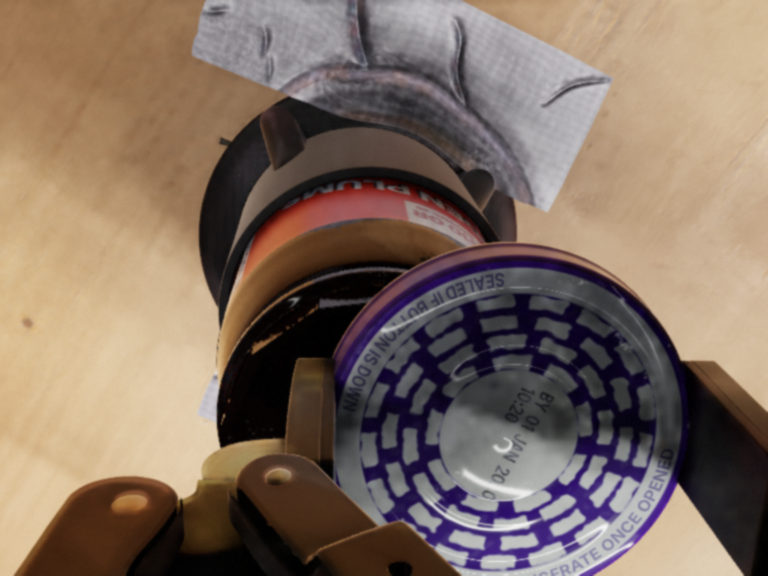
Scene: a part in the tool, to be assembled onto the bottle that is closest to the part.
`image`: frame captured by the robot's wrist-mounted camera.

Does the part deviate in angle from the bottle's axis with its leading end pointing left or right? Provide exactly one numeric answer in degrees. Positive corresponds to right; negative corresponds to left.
-2
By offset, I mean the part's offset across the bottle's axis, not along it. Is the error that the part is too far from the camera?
No
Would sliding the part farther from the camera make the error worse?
No
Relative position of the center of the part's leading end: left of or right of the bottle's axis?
Right
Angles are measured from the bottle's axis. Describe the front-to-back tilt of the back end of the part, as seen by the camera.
Leaning toward the camera
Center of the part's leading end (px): [500, 419]
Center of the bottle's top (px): [378, 443]
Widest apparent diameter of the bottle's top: 307 px
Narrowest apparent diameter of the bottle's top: 269 px
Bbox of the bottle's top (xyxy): [223, 300, 529, 571]
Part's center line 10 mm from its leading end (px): [511, 441]
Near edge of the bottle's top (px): [344, 301]
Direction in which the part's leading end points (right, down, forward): [-0.06, -0.25, 0.97]
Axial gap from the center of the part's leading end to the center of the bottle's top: 6.2 mm
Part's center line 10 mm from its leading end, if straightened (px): [510, 446]
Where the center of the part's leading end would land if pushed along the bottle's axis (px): [495, 403]
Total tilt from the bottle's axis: 5°
